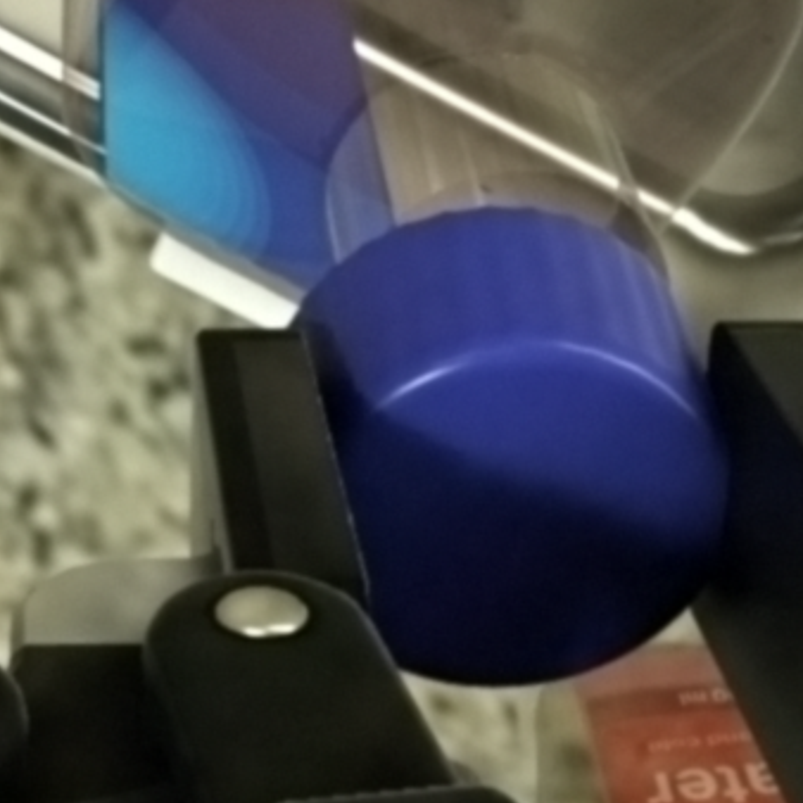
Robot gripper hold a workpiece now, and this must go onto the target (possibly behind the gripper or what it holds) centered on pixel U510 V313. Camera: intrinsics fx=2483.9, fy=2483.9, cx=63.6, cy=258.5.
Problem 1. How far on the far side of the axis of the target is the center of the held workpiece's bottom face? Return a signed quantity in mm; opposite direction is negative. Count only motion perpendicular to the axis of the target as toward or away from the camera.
-5.4

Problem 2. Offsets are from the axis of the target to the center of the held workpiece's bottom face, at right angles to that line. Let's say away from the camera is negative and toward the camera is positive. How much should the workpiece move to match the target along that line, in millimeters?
-5.4 mm

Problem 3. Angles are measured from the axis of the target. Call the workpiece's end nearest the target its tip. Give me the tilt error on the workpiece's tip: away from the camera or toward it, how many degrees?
Toward the camera, 2.0°

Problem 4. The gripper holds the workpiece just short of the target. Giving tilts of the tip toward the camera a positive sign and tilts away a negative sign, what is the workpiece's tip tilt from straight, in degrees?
+2.0°

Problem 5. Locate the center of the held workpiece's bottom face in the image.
[480, 388]

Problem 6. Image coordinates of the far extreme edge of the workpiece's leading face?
[525, 548]

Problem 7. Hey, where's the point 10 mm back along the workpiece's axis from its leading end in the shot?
[501, 470]

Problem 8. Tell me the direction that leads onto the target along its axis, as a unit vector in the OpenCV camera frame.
[0.01, -0.50, 0.87]

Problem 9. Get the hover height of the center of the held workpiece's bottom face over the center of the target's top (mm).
17.3

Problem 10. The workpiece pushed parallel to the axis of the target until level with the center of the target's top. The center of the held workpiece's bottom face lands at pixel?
[449, 270]
